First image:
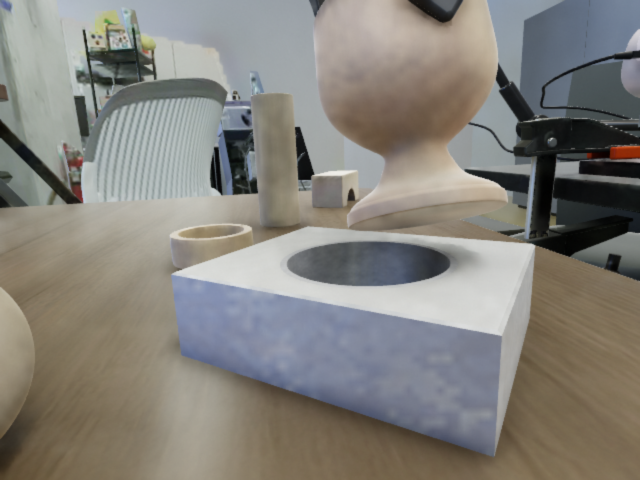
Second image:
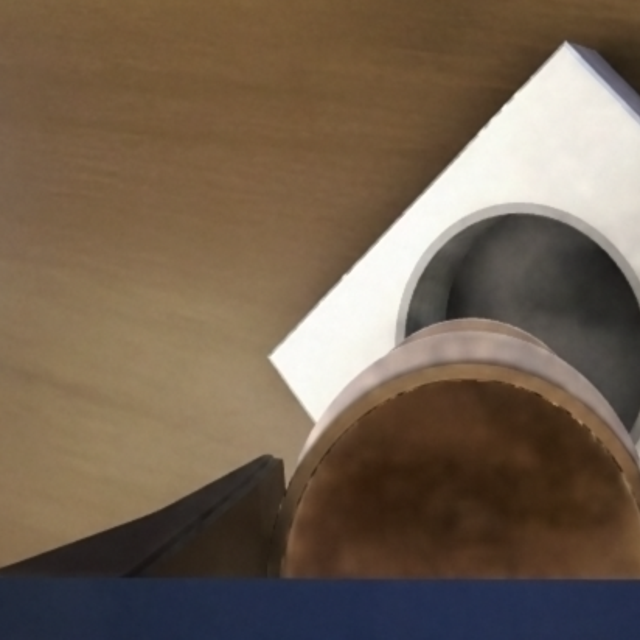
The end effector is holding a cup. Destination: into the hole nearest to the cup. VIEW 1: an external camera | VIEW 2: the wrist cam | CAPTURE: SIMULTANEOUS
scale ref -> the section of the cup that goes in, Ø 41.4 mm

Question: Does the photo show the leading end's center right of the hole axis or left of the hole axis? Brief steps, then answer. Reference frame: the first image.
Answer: Leading end at [424, 218], hole at [366, 259]
Gap along the axis ≈ 11.3 mm
Pushed straight in, it lands at [424, 259]
Its miss has a component of 57.5 px right
Scale that way ≈ 3.68 px/mm
Offset = 57.5 / 3.68 = 15.6 mm
Final answer: right
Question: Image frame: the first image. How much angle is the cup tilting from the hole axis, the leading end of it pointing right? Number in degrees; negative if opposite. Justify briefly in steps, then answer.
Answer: Leading end at [424, 218]
50 mm back along its center line: [398, 42]
If it were straight, that would be at [428, 13]
The difference has a component of 27.7 px left
At about 3.95 px/mm, that's 27.7 / 3.95 = 7.0 mm
Its tail end leans asin(7.0 / 50) = 8° that way, so its leading end points right
Final answer: +8
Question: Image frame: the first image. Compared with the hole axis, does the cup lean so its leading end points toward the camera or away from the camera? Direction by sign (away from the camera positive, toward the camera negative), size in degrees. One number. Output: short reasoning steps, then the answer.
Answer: If it were straight, the cup would be seen about 80° from end-on
It's seen about 97° from end-on
Its tail end leans 97 - 80 = 17° away from the camera, so its leading end points toward the camera
Final answer: -17
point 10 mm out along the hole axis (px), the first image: [366, 224]
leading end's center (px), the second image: [470, 453]
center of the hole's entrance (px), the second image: [522, 347]
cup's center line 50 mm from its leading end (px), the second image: [468, 560]
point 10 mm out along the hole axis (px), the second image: [504, 356]
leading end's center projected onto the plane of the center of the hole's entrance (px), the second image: [492, 437]
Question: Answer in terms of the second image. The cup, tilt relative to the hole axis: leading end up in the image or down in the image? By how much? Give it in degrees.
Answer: 0°
